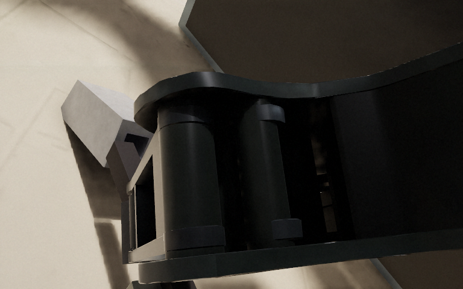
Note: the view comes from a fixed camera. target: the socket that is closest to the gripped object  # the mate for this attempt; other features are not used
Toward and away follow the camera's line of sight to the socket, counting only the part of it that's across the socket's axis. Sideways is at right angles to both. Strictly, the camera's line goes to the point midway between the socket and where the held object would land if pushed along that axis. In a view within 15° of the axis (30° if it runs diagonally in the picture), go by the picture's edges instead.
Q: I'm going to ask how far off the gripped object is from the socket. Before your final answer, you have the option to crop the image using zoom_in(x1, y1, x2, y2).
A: zoom_in(60, 100, 170, 210)
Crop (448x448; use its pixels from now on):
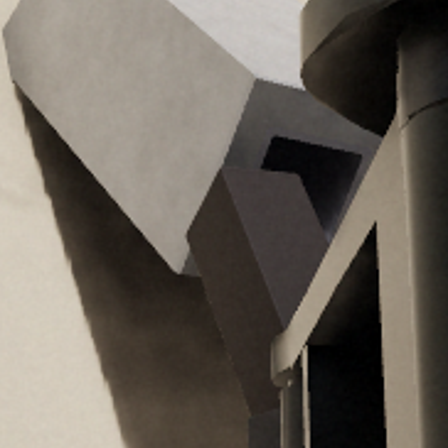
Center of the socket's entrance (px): [299, 194]
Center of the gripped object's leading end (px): [241, 202]
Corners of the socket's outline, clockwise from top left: [273, 134], [363, 154], [325, 250], [233, 235]
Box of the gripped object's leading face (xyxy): [183, 164, 299, 239]
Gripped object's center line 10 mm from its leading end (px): [272, 283]
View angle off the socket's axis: 35 deg
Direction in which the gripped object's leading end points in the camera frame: [-0.43, -0.70, 0.57]
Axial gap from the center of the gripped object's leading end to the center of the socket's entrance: 2.7 mm
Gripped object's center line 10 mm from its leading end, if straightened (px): [287, 249]
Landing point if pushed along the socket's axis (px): [229, 190]
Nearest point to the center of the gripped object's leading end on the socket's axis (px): [312, 206]
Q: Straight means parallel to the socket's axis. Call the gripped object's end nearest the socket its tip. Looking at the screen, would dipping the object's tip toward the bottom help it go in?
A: Yes
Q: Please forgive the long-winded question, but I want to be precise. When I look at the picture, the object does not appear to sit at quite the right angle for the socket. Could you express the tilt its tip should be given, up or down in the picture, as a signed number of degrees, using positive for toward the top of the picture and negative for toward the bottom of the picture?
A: -17°
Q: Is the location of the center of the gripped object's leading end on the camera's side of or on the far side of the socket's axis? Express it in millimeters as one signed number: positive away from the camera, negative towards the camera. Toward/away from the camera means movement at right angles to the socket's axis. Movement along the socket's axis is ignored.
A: -5.6
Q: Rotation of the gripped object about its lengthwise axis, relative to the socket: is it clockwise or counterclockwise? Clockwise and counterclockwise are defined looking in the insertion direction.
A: Counterclockwise
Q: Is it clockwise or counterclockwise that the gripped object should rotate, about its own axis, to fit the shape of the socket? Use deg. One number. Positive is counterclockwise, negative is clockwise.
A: -6
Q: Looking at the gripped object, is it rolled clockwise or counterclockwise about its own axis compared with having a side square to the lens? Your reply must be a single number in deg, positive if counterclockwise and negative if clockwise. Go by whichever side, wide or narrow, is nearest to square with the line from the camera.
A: -35
